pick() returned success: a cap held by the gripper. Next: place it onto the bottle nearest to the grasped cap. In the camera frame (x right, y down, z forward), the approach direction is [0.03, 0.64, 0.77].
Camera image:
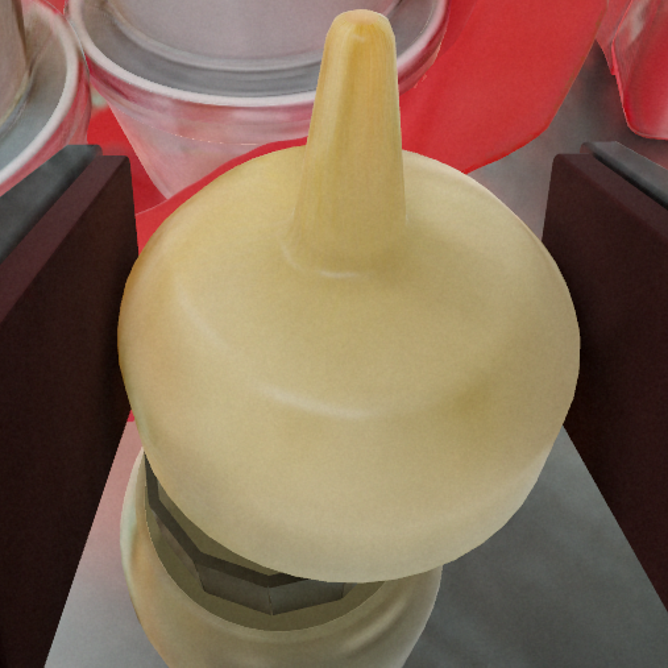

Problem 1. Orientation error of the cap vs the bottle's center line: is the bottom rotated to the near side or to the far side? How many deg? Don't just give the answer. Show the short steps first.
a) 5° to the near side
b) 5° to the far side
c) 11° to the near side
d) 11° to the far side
If it were straight, the cap would be seen about 29° from end-on
It's seen about 34° from end-on
Its tail end leans 34 - 29 = 5° to the far side, so its bottom points to the near side
Answer: a
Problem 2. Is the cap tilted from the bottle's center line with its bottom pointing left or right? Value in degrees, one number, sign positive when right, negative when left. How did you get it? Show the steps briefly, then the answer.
Bottom at [339, 379]
30 mm back along its center line: [353, 153]
If it were straight, that would be at [353, 176]
The difference has a component of 1.5 px right
At about 13.42 px/mm, that's 1.5 / 13.42 = 0.1 mm
Its tail end leans asin(0.1 / 30) = 0° that way
Answer: 0
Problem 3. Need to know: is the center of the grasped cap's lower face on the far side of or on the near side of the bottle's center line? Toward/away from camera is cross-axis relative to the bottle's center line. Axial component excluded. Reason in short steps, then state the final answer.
Bottom at [339, 379], bottle at [277, 441]
Gap along the axis ≈ 24.0 mm
Pushed straight on, it lands at [333, 470]
Its miss has a component of 28.9 px to the near side
Scale that way ≈ 7.19 px/mm
Offset = 28.9 / 7.19 = 4.0 mm
Answer: Near side
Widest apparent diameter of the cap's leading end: 412 px
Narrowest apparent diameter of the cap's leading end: 349 px
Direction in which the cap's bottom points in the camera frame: [0.02, 0.70, 0.71]
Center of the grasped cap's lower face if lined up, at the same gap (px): [270, 346]
